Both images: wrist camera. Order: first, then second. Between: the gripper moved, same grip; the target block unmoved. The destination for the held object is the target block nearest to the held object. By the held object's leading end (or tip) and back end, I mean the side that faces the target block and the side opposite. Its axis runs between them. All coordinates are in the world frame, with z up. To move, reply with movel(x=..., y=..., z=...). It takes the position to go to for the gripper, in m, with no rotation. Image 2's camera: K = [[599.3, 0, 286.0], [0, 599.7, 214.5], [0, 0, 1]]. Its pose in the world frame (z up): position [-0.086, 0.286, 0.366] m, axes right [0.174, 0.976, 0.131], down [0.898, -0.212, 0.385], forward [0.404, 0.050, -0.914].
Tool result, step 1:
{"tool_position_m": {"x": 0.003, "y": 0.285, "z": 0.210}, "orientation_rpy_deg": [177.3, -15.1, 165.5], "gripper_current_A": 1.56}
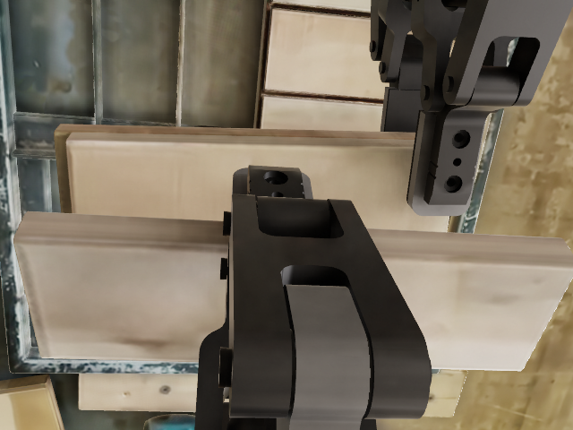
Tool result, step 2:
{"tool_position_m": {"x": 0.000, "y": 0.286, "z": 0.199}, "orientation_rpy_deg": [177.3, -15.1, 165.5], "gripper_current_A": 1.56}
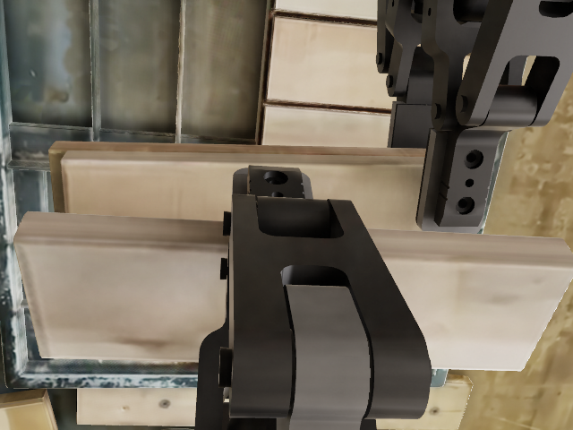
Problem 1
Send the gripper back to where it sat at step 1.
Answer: movel(x=0.003, y=0.285, z=0.210)

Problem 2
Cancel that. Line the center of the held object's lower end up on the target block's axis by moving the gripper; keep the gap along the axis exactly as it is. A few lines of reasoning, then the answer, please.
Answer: Now at {"x": 0.000, "y": 0.286, "z": 0.199}
Move by {"x": 0.000, "y": -0.002, "z": 0.000}
x: 0.000 + 0.000 = 0.000
y: 0.286 - 0.002 = 0.284
z: 0.199 + 0.000 = 0.199
Answer: movel(x=0.000, y=0.284, z=0.199)
